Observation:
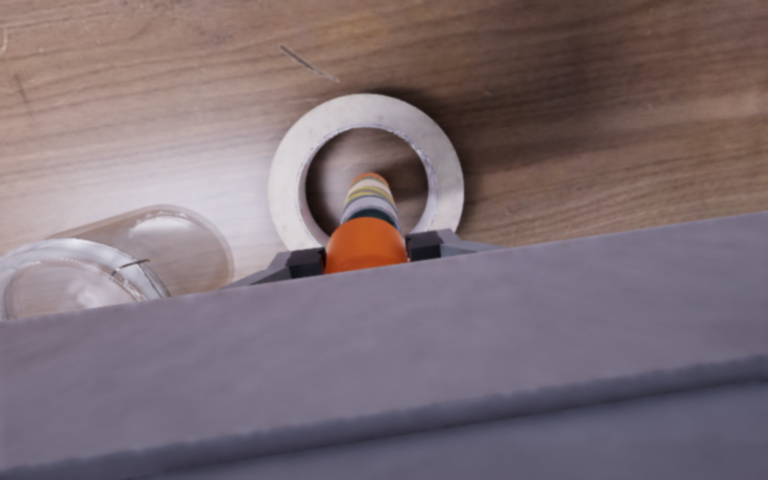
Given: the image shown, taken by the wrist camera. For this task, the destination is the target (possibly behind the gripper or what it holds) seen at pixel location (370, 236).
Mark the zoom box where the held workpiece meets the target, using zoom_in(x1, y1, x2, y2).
zoom_in(300, 190, 450, 340)
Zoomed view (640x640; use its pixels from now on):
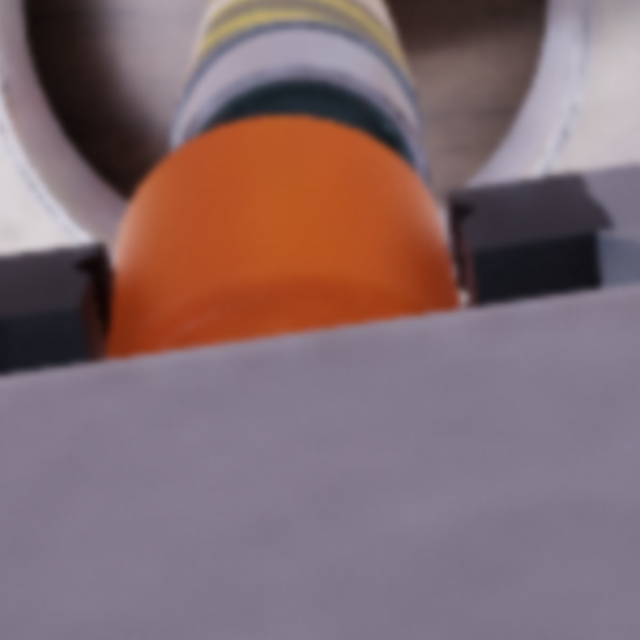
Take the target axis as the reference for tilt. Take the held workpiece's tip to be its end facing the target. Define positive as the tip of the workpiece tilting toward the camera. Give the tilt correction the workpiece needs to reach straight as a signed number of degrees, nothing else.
-12
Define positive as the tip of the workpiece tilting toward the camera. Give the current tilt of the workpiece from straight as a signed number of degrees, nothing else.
12
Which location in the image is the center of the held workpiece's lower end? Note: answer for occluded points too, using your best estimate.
[282, 263]
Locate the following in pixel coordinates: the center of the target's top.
[300, 196]
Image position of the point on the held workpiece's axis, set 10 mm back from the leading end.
[287, 331]
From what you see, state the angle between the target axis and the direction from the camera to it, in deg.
17°
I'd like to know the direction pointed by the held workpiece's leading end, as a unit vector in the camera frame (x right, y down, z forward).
[-0.08, -0.49, 0.87]
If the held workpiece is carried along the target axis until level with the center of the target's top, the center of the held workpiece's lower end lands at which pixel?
[283, 196]
